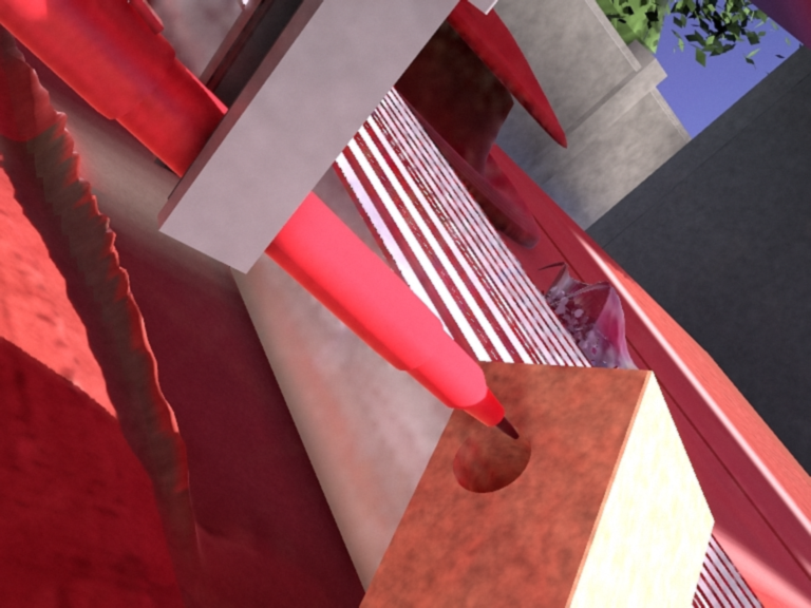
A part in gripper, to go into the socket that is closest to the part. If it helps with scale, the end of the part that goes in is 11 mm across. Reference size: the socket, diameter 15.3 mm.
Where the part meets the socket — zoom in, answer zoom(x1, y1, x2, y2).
zoom(390, 270, 640, 520)
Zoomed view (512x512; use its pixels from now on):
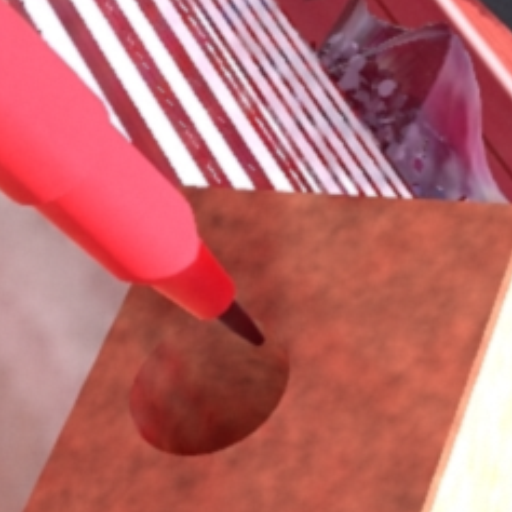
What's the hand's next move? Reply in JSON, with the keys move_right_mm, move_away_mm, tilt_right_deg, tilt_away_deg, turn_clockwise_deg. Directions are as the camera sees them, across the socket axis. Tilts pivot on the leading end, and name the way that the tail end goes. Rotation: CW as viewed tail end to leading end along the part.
{"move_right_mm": -6.0, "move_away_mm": 0.3, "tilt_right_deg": 12, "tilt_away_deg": -1, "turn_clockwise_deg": 0}
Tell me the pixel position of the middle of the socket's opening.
(208, 383)
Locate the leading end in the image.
(262, 343)
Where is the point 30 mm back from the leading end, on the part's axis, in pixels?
(66, 158)
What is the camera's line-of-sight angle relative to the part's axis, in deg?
45 deg
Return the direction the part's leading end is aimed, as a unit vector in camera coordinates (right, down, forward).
[0.59, 0.57, 0.57]
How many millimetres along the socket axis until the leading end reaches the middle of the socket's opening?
1.2 mm
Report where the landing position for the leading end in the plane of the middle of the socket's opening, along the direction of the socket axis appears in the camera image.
(267, 352)
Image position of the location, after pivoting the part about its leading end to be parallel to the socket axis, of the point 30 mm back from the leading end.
(132, 118)
